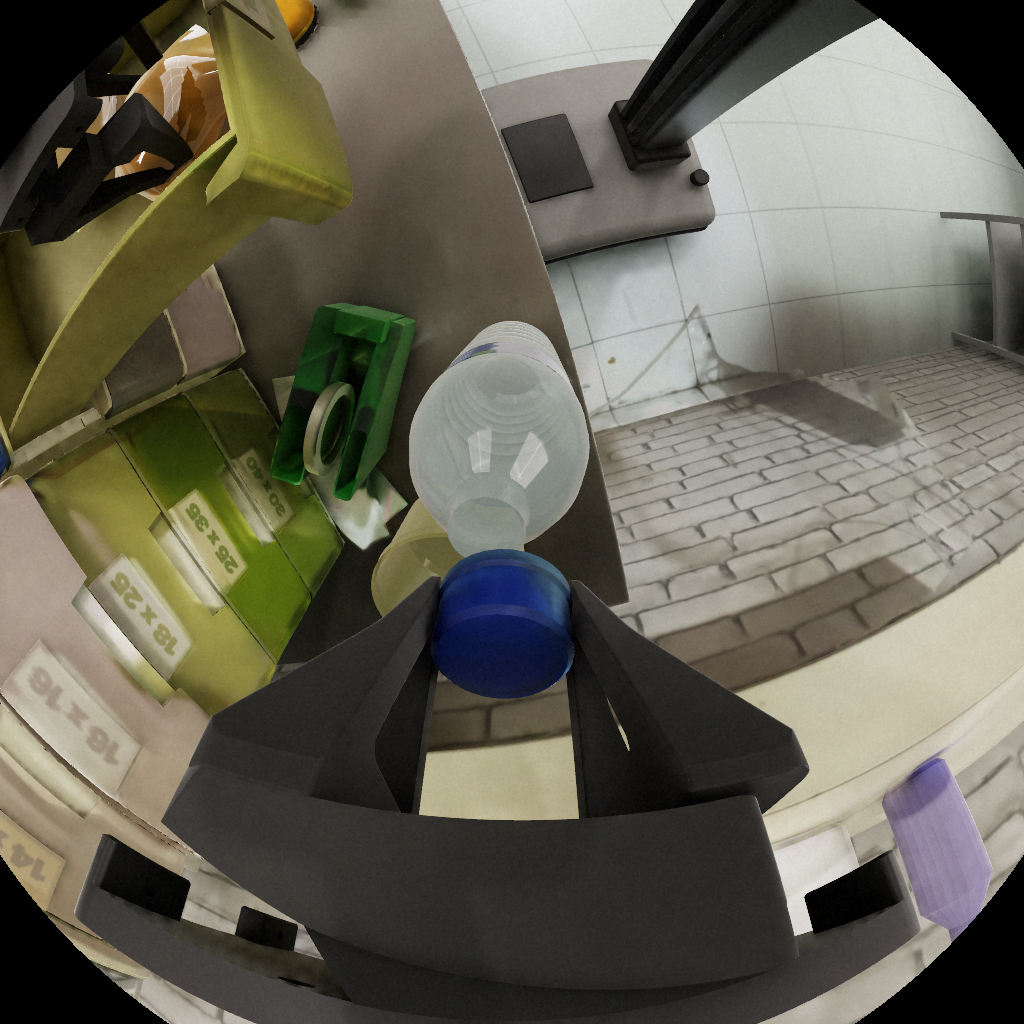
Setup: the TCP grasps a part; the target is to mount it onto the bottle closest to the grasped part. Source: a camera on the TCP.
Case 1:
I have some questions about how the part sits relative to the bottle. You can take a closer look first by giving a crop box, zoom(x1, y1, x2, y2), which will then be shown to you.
zoom(380, 460, 650, 730)
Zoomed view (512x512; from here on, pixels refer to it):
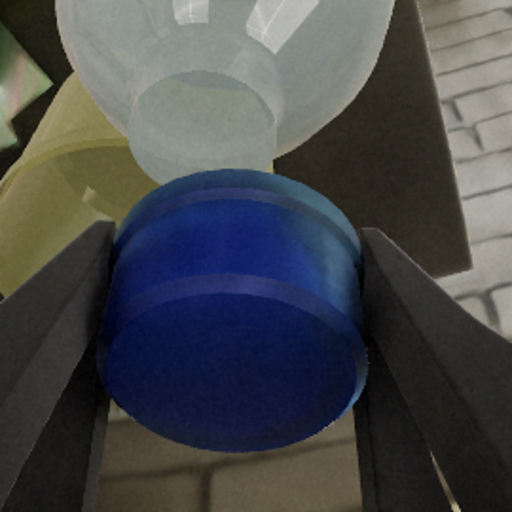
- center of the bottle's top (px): [202, 137]
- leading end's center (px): [236, 272]
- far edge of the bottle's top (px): [197, 198]
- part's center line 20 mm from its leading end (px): [230, 382]
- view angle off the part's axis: 42°
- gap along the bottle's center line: 33 mm
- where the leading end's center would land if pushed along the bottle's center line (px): [244, 144]
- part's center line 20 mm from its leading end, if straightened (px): [230, 382]
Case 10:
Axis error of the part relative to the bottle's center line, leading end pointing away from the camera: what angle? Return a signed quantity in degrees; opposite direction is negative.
0
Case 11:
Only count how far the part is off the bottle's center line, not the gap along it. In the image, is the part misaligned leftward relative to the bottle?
No
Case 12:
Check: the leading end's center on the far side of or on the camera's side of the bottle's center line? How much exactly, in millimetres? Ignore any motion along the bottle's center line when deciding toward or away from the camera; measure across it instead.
0 mm
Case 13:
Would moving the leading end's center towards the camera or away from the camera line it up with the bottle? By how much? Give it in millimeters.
0 mm
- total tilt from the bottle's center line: 0°
